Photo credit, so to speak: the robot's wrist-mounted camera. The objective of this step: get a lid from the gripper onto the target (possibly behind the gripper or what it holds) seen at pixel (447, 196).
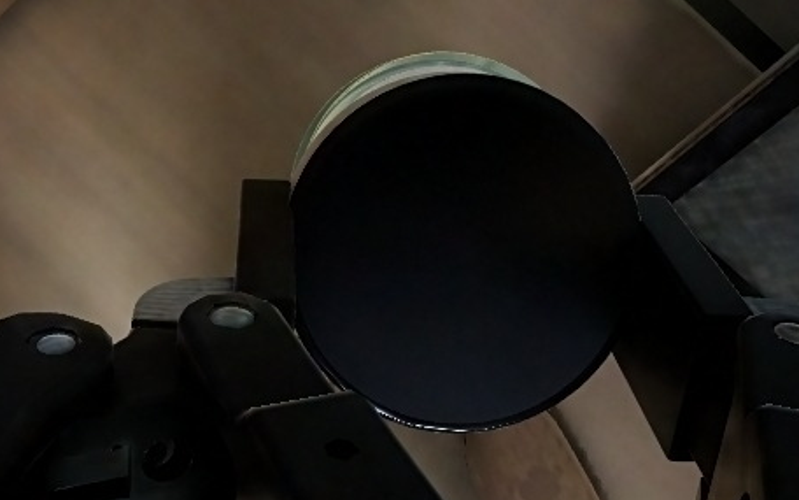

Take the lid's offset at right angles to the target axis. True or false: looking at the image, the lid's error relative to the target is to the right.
False
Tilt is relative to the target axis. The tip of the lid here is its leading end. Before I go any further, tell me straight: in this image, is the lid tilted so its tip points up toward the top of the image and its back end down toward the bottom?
Yes
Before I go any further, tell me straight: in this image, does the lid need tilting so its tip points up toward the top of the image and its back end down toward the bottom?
No
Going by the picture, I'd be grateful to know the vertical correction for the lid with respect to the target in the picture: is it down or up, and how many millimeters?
Up, 7.9 mm
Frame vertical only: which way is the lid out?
Toward the bottom
